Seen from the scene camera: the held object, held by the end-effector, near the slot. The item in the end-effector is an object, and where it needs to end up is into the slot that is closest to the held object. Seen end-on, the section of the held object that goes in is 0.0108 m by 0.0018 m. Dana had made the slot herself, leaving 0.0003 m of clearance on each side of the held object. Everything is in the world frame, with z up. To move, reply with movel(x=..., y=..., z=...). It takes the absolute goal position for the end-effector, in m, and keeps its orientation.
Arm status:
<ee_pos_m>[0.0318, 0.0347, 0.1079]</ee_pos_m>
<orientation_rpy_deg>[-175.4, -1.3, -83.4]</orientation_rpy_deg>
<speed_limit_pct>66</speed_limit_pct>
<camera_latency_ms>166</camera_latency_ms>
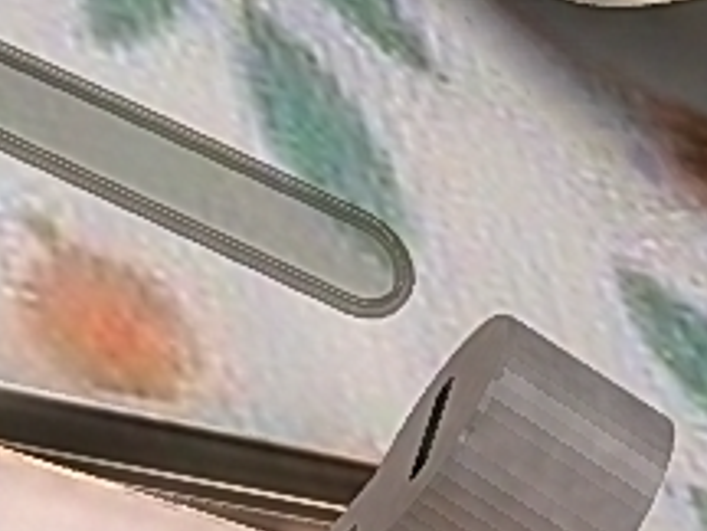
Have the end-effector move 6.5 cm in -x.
movel(x=-0.0332, y=0.0347, z=0.1079)
